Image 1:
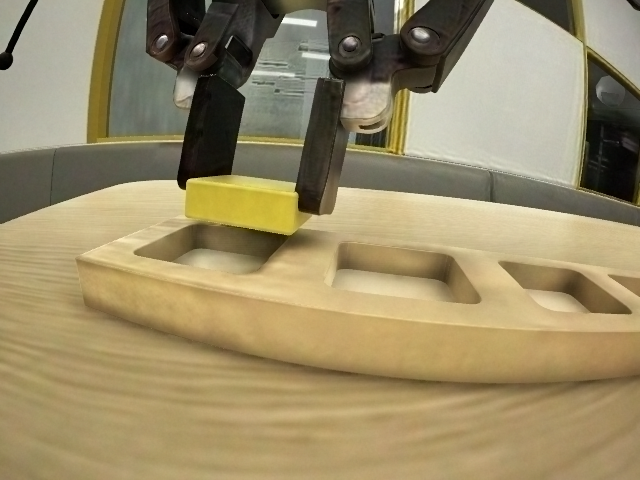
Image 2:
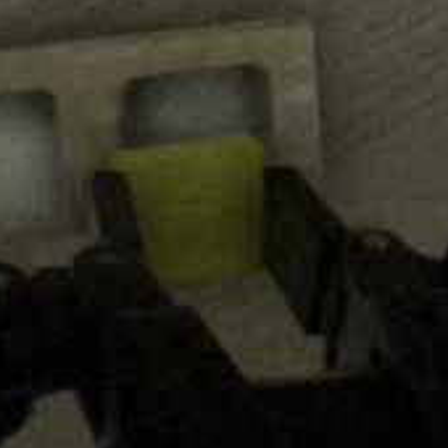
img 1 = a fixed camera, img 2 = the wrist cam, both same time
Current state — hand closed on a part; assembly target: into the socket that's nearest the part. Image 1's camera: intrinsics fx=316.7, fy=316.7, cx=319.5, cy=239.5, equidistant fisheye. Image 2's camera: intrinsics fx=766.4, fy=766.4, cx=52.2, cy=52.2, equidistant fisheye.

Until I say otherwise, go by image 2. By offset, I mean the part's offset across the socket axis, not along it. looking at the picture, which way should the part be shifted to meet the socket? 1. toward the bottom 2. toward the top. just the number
2
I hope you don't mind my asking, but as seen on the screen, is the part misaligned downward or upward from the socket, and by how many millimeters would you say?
Downward, 12.5 mm
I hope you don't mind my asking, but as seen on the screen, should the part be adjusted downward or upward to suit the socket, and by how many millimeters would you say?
Upward, 12.5 mm
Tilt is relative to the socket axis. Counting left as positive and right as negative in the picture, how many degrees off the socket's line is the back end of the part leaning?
3°
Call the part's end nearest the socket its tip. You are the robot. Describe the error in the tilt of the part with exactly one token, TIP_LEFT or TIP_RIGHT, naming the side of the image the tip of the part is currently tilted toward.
TIP_RIGHT
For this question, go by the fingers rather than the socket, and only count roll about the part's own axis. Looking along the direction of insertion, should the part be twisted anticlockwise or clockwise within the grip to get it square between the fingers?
clockwise
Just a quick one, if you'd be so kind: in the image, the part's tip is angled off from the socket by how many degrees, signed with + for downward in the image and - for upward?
-3°
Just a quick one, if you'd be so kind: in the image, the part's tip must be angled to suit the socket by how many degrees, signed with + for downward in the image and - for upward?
+3°
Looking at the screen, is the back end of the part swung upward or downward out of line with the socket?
downward
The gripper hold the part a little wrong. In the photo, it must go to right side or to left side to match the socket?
Right side
